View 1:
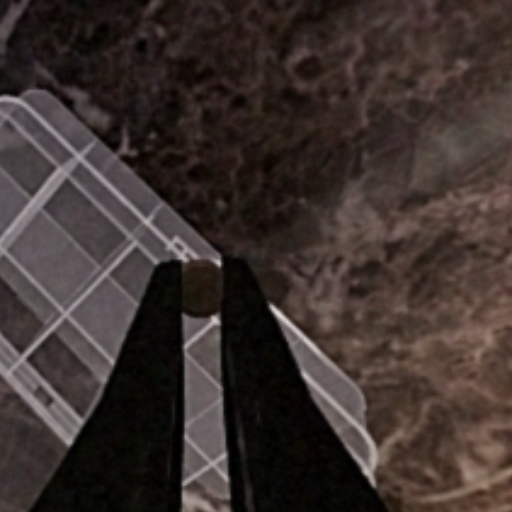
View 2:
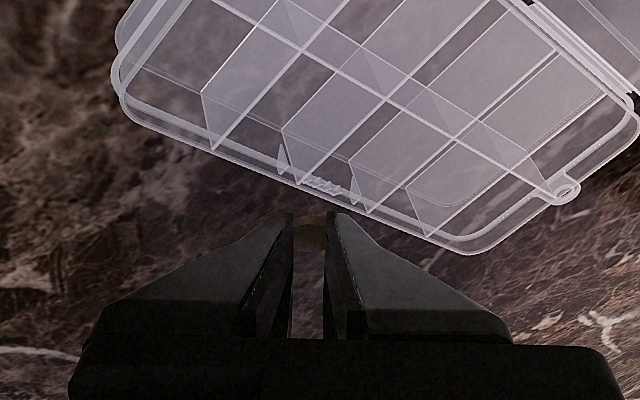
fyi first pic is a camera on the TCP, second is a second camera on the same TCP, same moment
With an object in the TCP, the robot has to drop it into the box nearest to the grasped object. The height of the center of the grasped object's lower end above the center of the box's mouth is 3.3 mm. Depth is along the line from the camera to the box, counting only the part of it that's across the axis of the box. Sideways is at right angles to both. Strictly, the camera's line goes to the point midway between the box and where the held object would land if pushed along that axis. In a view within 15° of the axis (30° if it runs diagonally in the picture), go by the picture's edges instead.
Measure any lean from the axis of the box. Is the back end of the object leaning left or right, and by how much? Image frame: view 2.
Left, 15°
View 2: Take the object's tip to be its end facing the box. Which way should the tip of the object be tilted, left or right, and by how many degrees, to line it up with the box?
Left, 15 degrees
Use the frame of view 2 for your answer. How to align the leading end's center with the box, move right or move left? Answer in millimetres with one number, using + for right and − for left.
20.3
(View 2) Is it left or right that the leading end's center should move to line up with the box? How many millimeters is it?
right, 20.3 mm
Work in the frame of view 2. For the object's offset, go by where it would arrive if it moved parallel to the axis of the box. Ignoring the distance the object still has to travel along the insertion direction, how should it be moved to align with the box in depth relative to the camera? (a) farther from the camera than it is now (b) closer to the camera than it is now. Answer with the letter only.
b
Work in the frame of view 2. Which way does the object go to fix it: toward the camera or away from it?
Toward the camera, 10.5 mm.
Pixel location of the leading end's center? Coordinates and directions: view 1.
[200, 279]
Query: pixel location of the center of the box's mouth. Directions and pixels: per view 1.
[136, 317]
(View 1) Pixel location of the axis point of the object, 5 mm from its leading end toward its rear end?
[200, 295]
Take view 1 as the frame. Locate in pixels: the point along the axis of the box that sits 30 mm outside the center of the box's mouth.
[73, 436]
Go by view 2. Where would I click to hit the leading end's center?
[310, 224]
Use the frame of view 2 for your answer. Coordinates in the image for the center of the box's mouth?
[375, 162]
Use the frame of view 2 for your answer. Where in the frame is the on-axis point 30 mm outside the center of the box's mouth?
[417, 261]
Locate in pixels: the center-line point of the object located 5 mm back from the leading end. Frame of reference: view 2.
[310, 241]
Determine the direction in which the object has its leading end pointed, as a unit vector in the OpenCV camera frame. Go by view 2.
[0.02, -0.78, 0.62]
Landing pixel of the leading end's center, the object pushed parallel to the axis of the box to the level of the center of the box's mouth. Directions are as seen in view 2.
[307, 214]
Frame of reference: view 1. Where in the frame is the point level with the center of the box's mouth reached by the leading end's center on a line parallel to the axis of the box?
[203, 270]
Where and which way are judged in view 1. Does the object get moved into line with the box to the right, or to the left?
left
